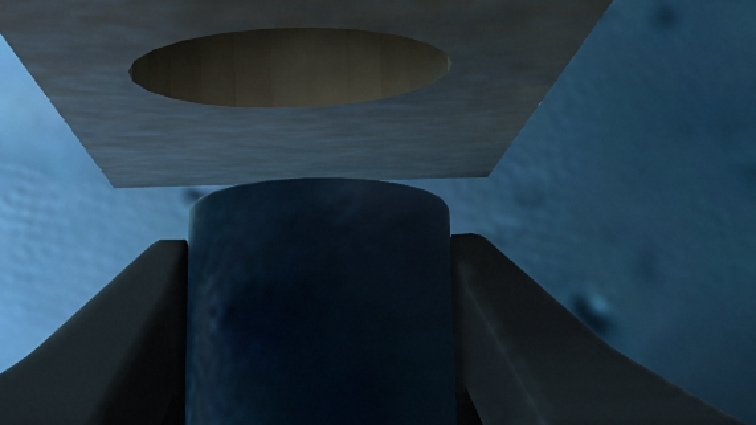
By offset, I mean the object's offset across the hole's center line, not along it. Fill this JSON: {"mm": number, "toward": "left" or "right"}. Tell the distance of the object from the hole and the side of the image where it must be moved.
{"mm": 2.2, "toward": "left"}
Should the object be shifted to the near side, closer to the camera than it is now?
Yes
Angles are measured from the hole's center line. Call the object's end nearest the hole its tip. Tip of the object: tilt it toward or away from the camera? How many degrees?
Toward, 4.0°
